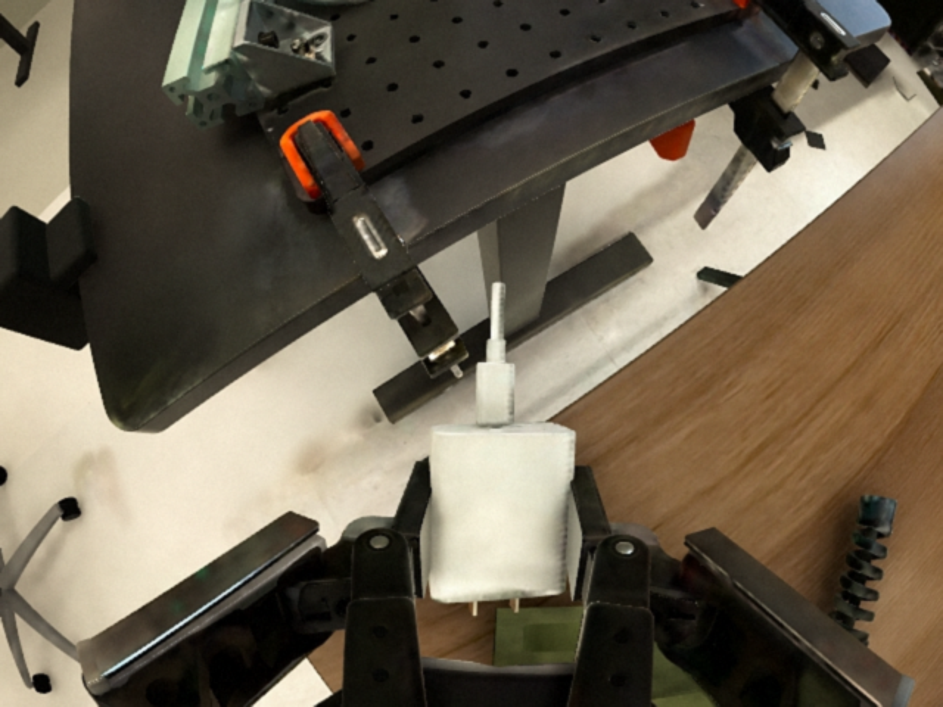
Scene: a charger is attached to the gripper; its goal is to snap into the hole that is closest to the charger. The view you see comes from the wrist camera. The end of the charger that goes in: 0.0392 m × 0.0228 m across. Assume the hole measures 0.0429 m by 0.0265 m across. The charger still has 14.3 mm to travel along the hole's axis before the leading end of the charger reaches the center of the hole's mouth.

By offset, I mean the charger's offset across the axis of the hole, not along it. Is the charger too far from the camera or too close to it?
Too close to the camera, by 15.3 mm.

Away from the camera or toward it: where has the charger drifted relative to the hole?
Toward it

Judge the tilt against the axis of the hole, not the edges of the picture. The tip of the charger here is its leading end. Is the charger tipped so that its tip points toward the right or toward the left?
Its tip points toward the left.

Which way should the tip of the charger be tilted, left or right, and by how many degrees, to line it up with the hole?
Right, 1.9 degrees

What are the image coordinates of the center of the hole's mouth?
(585, 635)

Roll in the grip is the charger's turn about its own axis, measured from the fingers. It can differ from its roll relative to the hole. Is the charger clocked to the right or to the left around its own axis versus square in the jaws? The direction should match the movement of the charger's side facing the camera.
Right

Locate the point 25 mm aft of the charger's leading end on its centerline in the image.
(496, 534)

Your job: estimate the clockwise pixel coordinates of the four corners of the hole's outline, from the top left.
(520, 624), (637, 618), (658, 644), (523, 653)

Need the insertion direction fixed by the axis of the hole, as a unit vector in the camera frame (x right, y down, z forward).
[-0.01, 0.98, -0.19]

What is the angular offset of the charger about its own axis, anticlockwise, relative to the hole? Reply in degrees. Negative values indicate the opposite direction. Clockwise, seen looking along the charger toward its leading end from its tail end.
14.8

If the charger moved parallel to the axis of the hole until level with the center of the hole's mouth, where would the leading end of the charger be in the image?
(492, 652)

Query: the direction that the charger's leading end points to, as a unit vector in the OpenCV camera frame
[-0.02, 1.00, -0.06]

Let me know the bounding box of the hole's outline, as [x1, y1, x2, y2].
[520, 618, 658, 653]

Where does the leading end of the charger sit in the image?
(493, 610)

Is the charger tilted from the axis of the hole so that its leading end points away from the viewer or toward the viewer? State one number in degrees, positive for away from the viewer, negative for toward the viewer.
7.6

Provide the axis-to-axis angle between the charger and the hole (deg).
7.8°
